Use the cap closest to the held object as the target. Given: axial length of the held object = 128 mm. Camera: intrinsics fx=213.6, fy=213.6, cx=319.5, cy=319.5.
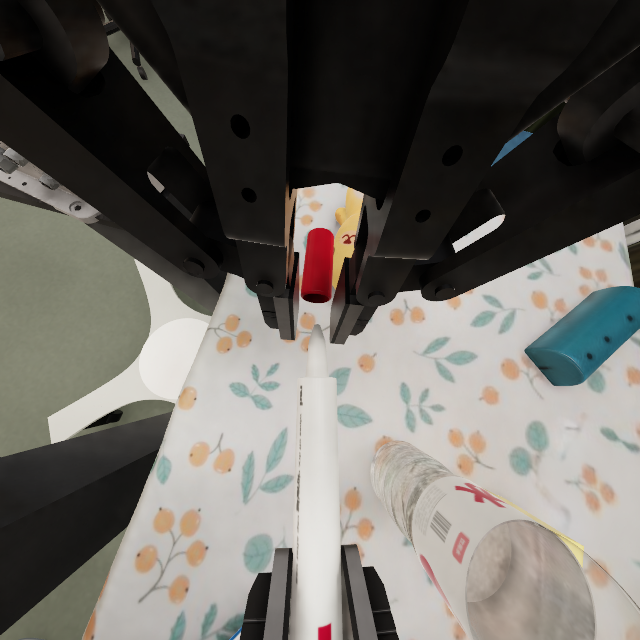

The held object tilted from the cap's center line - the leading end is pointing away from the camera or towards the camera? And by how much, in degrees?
away, 5 degrees
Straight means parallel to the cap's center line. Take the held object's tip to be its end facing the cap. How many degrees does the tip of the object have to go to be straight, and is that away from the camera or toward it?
5°, toward the camera
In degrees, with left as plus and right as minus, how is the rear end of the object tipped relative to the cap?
-4°
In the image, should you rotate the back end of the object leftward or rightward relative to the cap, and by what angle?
Leftward, 4°
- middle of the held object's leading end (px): [317, 324]
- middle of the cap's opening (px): [315, 298]
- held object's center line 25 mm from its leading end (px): [317, 376]
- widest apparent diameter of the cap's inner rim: 26 px
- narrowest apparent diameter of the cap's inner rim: 9 px
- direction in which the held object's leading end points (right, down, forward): [0.00, -0.94, 0.34]
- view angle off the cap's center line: 70 degrees
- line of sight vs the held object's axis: 72 degrees
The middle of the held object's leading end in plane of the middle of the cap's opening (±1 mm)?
no
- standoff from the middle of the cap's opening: 13.9 mm
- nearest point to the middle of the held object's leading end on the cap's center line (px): [313, 324]
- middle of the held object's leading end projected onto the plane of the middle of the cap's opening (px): [319, 298]
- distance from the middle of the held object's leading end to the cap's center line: 1.7 mm
